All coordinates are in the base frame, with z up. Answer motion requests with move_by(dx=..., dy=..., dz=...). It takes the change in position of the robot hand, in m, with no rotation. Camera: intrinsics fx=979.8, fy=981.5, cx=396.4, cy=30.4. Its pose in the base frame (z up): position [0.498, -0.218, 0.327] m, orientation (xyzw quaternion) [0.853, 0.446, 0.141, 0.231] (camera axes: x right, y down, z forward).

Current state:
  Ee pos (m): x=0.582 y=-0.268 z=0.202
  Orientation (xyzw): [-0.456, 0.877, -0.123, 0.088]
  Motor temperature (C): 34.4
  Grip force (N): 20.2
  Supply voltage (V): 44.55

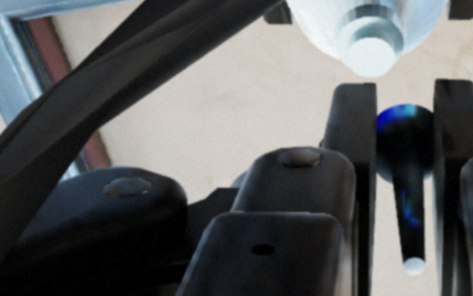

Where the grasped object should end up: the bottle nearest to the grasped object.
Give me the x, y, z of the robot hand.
x=0.582 y=-0.268 z=0.202

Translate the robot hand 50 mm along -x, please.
move_by(dx=-0.050, dy=0.000, dz=0.000)
